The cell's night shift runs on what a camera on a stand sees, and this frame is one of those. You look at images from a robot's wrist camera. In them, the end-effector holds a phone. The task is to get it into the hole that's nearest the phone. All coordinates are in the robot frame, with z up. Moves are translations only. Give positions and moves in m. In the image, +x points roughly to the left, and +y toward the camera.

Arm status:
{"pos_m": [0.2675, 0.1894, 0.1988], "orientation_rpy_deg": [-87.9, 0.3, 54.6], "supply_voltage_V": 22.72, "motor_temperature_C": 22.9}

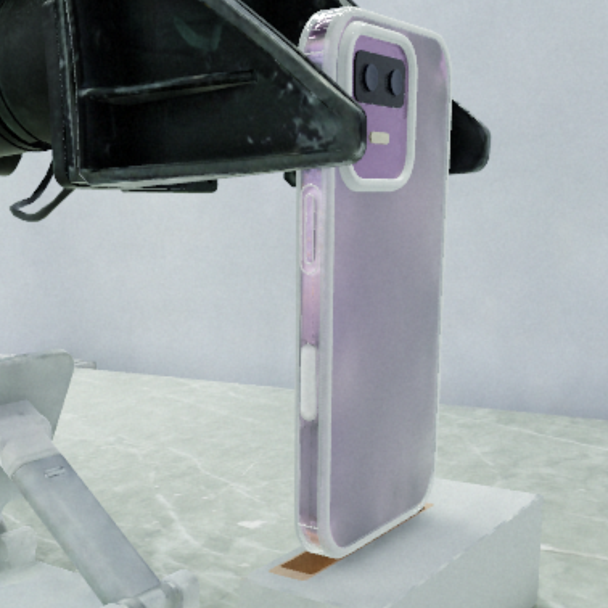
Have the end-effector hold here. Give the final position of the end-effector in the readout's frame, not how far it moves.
[0.2675, 0.1894, 0.1988]
